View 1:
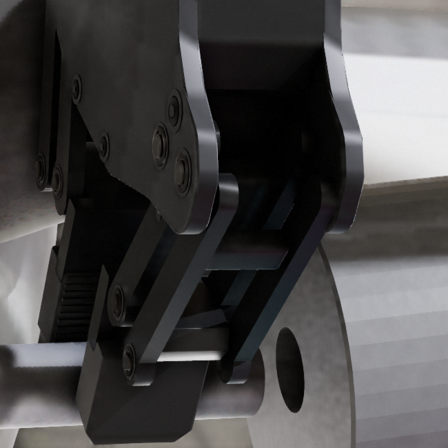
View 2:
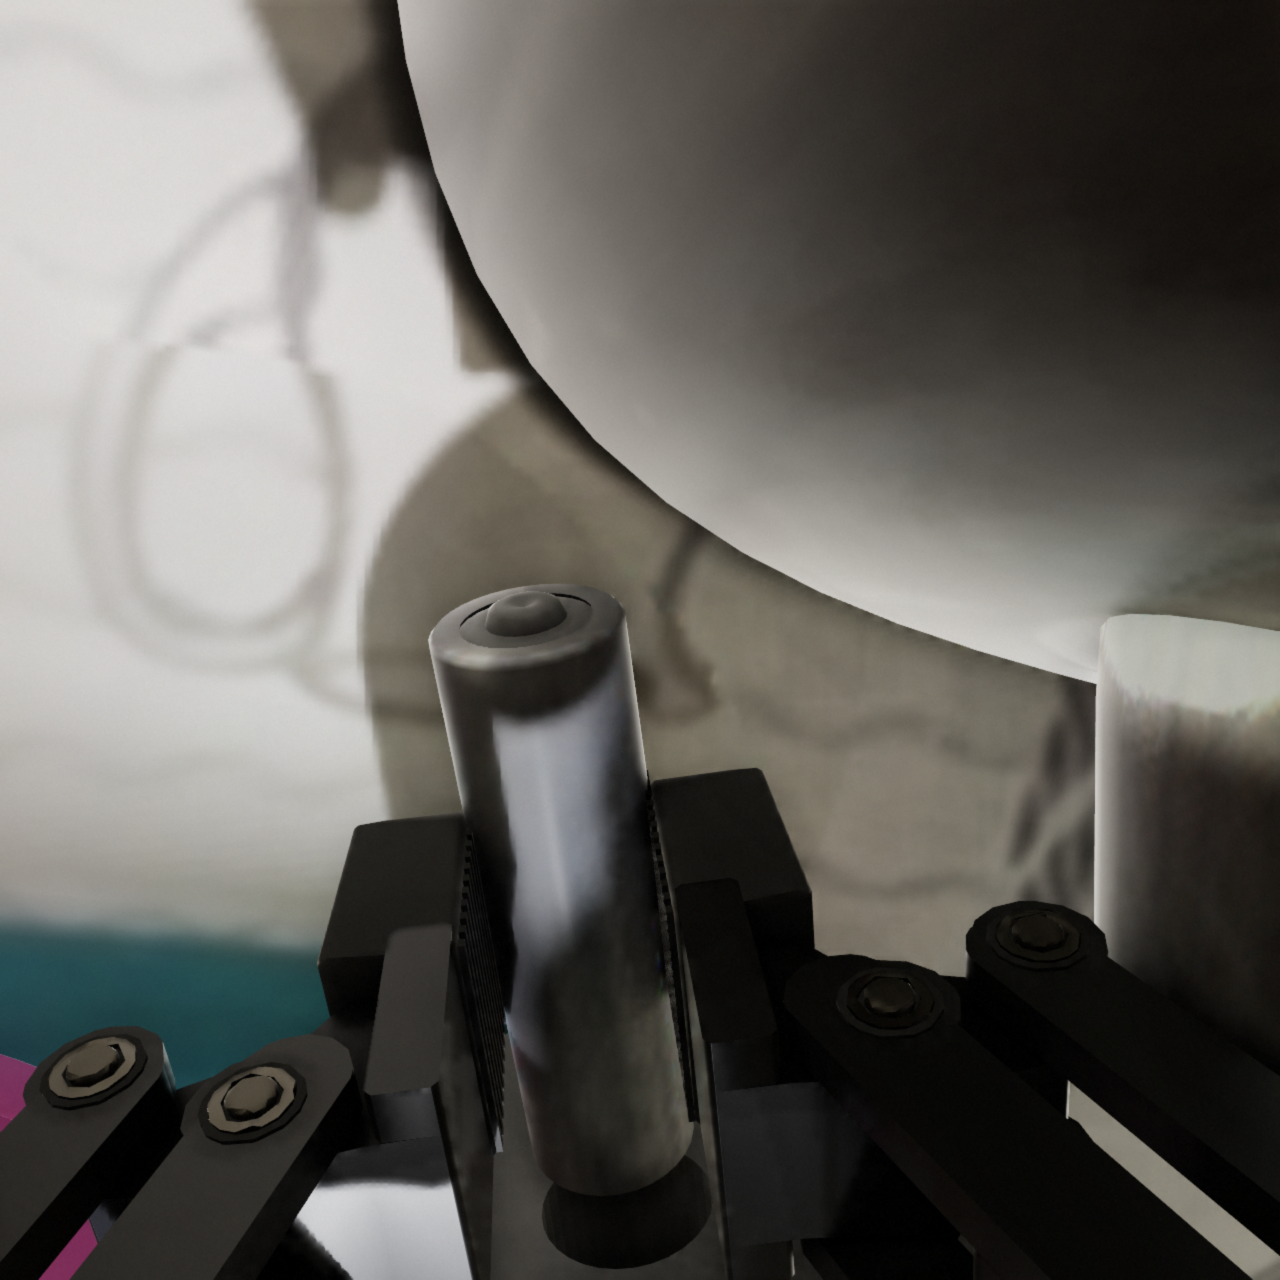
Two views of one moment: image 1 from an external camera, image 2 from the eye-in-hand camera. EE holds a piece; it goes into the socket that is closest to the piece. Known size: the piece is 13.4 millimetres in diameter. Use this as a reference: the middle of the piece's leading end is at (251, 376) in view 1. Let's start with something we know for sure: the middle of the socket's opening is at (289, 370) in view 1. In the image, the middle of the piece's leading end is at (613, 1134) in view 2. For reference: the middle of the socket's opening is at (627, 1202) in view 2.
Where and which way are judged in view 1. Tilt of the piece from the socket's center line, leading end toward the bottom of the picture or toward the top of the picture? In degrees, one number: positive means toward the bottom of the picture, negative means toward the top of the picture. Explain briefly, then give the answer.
Leading end at (251, 376)
30 mm back along its center line: (80, 383)
If it were straight, that would be at (77, 398)
The difference has a component of 14.4 px toward the top of the picture
At about 6.15 px/mm, that's 14.4 / 6.15 = 2.3 mm
Its rear end leans asin(2.3 / 30) = 4° that way, so its leading end points toward the bottom of the picture
Answer: 4
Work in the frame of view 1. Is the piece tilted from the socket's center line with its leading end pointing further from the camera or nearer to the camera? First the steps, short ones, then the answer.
If it were straight, the piece would be seen about 73° from end-on
It's seen about 68° from end-on
Its rear end leans 73 - 68 = 5° nearer to the camera, so its leading end points further from the camera
Answer: Further
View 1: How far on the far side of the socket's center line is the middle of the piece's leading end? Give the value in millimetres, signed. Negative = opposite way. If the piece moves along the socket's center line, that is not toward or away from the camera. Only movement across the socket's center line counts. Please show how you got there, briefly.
View 1: leading end at (251, 376), socket at (289, 370)
View 2: leading end at (613, 1134), socket at (627, 1202)
Let g be the gap along the axis, d the offset away from view 1's camera, and s the offset downward in view 1
s ≈ 0.2 mm
In view 1 it looks 6.5 mm out along the axis: 0.95 g + 0.31 d = 6.5
In view 2 it looks -0.4 mm across the axis (right is positive): 0.8 d - 0.6 s = -0.4
Solving: g = 7.0 mm, d = -0.4 mm
Answer: -0.4
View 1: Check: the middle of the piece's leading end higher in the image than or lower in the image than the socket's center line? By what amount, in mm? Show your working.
Leading end at (251, 376), socket at (289, 370)
Gap along the axis ≈ 6.9 mm
Pushed straight in, it lands at (290, 371)
Its miss has a component of 1.4 px toward the bottom of the picture
Scale that way ≈ 5.98 px/mm
Offset = 1.4 / 5.98 = 0.2 mm
Answer: 0.2 mm lower
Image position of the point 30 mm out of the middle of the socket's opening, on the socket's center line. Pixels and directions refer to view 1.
(117, 391)
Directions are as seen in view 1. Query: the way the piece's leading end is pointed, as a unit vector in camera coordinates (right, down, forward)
[0.92, -0.01, 0.39]
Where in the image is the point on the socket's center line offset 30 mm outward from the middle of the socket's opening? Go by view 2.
(582, 885)
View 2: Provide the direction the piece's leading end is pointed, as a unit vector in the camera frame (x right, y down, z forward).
[0.12, 0.91, 0.41]
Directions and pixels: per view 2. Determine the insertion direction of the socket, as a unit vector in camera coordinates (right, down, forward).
[0.11, 0.95, 0.30]
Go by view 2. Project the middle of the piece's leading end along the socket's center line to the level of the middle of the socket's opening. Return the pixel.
(623, 1203)
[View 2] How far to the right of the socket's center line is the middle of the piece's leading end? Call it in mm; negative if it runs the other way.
-0.4
